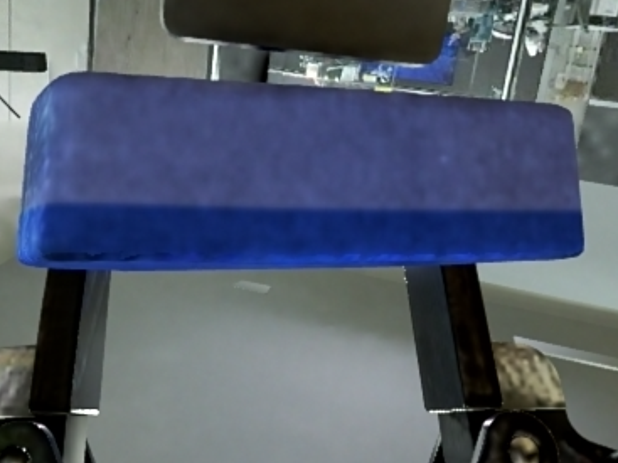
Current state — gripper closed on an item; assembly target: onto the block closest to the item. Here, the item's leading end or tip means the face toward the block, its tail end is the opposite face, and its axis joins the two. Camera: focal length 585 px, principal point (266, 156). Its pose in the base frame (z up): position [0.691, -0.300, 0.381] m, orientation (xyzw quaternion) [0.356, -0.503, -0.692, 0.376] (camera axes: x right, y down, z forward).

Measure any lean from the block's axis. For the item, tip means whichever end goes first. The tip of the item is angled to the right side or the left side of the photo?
It is angled to the left side.
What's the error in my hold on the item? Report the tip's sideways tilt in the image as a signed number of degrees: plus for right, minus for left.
-7.0°
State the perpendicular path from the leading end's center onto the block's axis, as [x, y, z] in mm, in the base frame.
[-0.6, -2.0, 0.0]
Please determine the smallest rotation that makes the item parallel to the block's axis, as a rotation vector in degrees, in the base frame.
[-18, -20, 0]
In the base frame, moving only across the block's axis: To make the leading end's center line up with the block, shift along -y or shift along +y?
-y
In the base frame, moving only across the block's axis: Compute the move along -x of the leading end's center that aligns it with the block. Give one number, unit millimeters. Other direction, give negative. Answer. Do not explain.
0.6
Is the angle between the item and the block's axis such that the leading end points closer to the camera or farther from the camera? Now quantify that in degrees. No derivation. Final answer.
25.9° farther
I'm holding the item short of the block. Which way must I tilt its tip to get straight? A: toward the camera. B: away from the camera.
A
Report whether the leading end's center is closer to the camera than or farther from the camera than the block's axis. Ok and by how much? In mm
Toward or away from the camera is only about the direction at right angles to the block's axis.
Can't tell exactly from this view: probably between 15.0 mm closer and 7.0 mm farther. A closer look or another angle would help.
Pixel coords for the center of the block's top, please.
(292, 50)
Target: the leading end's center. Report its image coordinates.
(267, 168)
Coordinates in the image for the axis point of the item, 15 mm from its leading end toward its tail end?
(267, 241)
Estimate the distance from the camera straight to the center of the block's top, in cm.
11.7 cm
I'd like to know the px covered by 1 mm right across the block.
5.1
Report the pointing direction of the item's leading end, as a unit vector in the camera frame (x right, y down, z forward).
[0.00, -0.98, 0.21]
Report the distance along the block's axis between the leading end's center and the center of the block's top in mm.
24.6 mm
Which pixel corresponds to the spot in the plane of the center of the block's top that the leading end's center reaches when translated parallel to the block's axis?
(281, 49)
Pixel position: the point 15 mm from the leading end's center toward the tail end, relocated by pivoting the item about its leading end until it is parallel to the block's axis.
(259, 235)
